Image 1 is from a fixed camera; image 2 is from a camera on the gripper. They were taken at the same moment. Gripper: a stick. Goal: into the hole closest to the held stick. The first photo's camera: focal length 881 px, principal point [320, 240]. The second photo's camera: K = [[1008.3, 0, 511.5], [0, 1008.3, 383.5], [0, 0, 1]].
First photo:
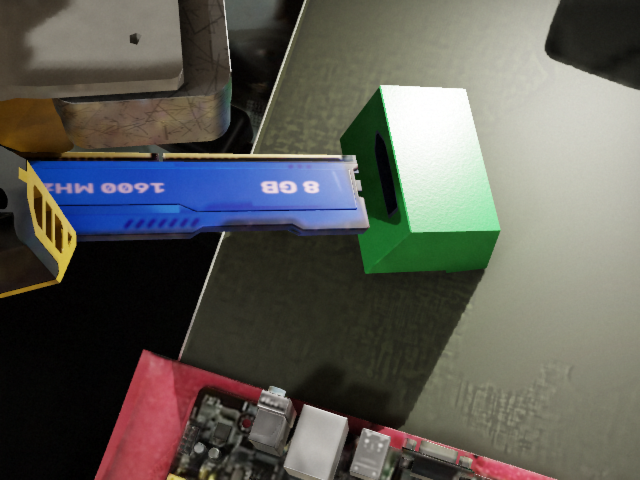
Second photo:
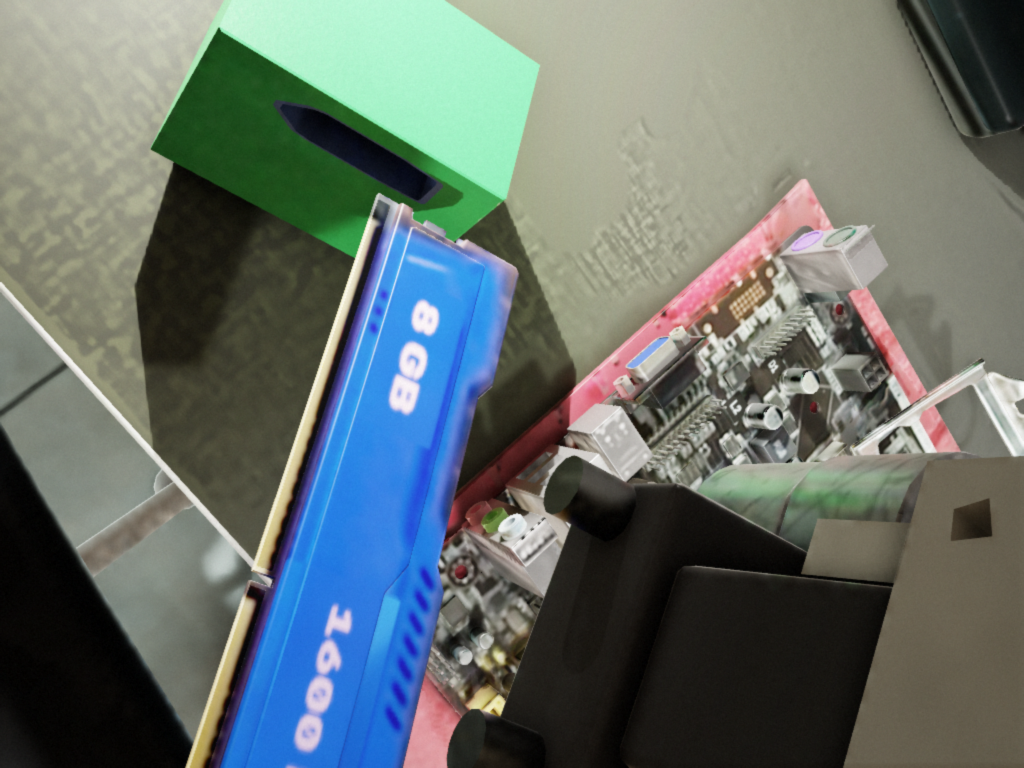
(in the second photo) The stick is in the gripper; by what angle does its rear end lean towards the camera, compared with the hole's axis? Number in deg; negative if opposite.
0
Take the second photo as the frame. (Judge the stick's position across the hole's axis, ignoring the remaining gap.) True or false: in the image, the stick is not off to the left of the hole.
True
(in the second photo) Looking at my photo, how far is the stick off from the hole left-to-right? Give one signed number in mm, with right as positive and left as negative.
+23 mm
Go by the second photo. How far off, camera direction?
12 mm too close to the camera.
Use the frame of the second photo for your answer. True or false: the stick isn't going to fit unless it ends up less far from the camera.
False
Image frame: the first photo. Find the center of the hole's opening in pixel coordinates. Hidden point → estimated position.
[384, 172]
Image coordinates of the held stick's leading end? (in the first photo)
[361, 192]
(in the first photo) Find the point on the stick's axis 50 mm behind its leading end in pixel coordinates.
[240, 193]
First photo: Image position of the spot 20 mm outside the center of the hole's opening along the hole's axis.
[342, 171]
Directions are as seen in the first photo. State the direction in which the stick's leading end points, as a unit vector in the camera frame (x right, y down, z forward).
[0.93, -0.03, 0.37]
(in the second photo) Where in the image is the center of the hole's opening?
[357, 150]
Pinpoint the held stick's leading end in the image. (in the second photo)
[447, 234]
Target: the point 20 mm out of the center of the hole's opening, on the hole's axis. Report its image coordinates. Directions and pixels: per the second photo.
[332, 221]
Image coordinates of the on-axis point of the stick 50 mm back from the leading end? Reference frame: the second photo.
[384, 453]
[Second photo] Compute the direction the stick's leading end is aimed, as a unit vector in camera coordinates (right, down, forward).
[0.19, -0.86, 0.48]
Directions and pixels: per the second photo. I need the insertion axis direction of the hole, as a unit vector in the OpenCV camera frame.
[0.19, -0.86, 0.48]
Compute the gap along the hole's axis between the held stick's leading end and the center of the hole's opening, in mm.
22 mm
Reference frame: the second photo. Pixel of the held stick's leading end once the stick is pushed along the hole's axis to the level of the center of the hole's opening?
[470, 151]
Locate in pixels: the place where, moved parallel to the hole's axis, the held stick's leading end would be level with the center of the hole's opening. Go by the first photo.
[411, 192]
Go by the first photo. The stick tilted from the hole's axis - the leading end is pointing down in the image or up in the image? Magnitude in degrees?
0°
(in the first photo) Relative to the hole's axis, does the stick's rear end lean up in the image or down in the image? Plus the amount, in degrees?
0°
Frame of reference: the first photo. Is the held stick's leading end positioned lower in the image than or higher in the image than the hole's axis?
lower
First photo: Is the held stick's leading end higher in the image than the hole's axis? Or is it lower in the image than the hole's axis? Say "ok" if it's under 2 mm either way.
lower
